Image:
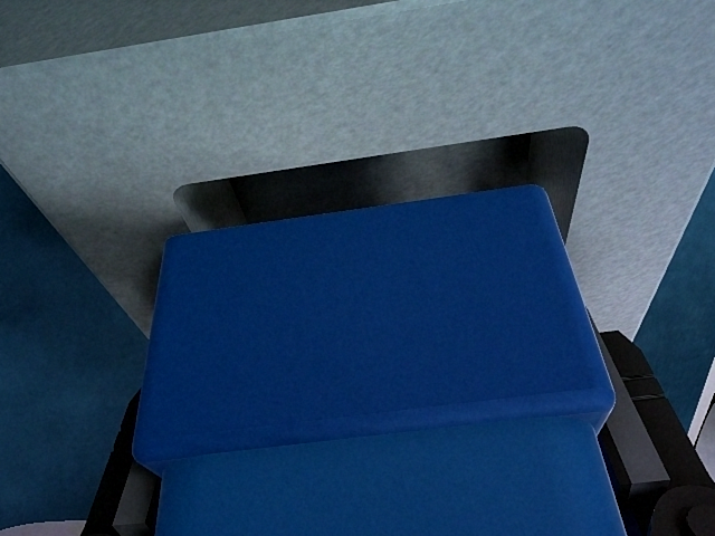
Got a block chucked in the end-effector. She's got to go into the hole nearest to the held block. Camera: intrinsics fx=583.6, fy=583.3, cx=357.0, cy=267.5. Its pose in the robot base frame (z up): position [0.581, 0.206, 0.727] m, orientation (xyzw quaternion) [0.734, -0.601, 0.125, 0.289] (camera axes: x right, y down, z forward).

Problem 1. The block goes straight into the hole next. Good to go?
No. Swing the block's back end 2° nearer to the camera, pivoting on its leading end. Move the block 0.0051 m to the right and 0.0059 m nearer to the camera. Then push it straight in.

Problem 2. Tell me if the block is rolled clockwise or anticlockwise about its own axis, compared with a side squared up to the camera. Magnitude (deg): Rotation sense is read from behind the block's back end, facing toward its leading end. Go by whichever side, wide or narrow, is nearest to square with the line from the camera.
Anticlockwise, 4°

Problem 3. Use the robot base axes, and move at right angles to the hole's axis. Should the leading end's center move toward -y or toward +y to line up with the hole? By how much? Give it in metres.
-y, 0.0004 m

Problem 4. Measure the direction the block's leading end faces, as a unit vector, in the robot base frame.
[0.66, -0.19, -0.72]

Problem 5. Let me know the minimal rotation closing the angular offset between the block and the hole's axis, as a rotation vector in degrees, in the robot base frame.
[-1, 2, -1]

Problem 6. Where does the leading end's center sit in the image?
[371, 309]

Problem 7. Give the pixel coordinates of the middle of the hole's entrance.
[393, 280]

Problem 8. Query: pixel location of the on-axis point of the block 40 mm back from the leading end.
[390, 511]

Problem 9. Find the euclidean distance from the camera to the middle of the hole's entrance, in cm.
11.9 cm

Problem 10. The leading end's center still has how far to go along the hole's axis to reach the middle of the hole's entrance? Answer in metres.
0.0026 m

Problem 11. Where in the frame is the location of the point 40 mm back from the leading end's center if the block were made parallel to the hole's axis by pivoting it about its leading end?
[390, 508]

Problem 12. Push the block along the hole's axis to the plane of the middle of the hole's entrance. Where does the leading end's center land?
[370, 299]
